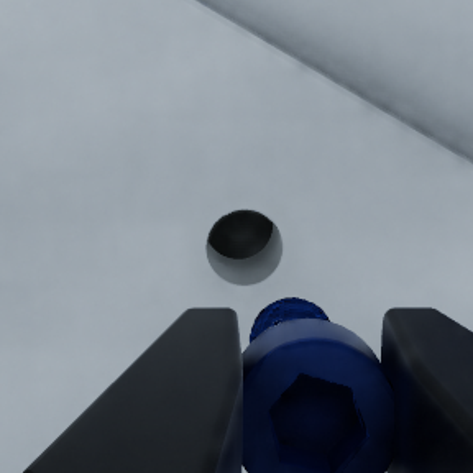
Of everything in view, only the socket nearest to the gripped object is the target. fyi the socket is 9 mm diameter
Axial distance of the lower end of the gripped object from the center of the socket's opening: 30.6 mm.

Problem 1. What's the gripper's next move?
Tilt the gripped object's rear end 3 degrees down in the image, pivoting on its leading end. Shift the gripped object 0.0029 m left and 0.0025 m up in the image. Then slide it straight in.

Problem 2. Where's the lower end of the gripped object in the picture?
(291, 338)

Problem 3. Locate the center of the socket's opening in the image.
(244, 247)

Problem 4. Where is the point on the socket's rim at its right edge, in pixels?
(282, 247)

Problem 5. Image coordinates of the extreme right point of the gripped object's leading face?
(334, 338)

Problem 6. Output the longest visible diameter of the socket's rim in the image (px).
75

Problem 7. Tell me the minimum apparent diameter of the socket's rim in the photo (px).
74

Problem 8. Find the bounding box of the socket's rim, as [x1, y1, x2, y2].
[206, 210, 282, 284]

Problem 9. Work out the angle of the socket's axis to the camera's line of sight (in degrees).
12

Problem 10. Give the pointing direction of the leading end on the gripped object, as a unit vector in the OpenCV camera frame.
[0.01, 0.02, 1.00]

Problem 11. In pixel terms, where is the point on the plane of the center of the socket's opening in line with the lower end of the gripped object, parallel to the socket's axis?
(268, 268)

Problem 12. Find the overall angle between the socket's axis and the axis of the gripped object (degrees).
3
